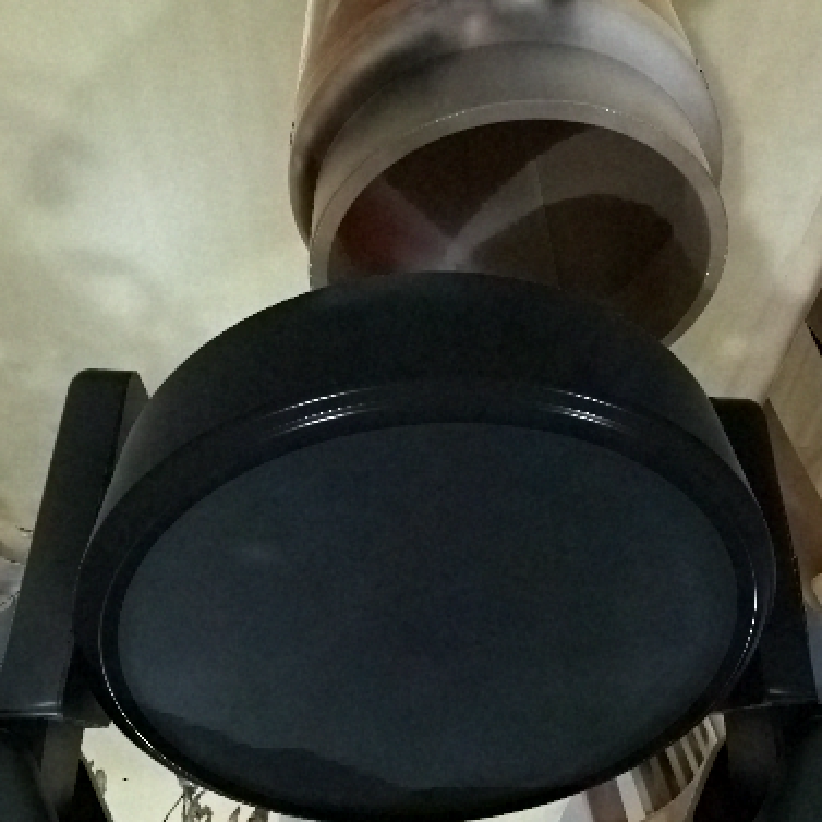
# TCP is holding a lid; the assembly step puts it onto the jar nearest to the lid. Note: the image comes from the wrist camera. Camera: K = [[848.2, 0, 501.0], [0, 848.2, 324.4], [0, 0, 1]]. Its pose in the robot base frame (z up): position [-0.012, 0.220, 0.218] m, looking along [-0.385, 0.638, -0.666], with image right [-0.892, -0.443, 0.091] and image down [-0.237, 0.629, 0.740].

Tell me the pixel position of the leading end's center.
(433, 530)
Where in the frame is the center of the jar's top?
(521, 281)
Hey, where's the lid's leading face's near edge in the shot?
(390, 271)
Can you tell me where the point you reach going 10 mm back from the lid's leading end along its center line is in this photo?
(437, 597)
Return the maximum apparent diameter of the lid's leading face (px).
615
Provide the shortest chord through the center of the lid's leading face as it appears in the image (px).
435
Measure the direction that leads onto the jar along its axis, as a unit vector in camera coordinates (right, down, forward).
[-0.09, -0.74, 0.67]
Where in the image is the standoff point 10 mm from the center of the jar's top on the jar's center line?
(528, 328)
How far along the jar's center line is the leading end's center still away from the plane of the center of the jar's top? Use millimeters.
42.8 mm
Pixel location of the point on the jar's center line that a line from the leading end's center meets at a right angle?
(558, 523)
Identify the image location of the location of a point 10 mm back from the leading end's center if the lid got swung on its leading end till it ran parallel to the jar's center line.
(437, 608)
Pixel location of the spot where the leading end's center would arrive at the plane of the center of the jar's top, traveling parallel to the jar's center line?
(423, 284)
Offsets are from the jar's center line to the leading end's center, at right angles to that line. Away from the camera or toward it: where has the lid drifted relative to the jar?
Toward it
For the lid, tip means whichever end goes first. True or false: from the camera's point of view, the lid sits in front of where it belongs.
True
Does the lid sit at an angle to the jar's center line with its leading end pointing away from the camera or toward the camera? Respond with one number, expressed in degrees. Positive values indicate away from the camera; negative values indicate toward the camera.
14
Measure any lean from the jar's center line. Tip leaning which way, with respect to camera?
Away from the camera.
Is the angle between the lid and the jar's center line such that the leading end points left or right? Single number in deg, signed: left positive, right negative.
2
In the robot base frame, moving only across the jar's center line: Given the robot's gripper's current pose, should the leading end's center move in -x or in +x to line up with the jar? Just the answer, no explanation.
-x
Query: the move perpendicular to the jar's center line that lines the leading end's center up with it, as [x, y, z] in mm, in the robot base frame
[-14.2, -6.2, 0.0]
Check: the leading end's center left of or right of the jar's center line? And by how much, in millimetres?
15.4 mm left
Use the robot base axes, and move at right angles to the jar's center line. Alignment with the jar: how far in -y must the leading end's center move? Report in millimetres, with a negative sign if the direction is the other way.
6.2
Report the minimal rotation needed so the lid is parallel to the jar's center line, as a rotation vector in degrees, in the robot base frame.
[-13, -6, 0]
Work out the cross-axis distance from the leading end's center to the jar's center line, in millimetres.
15.5
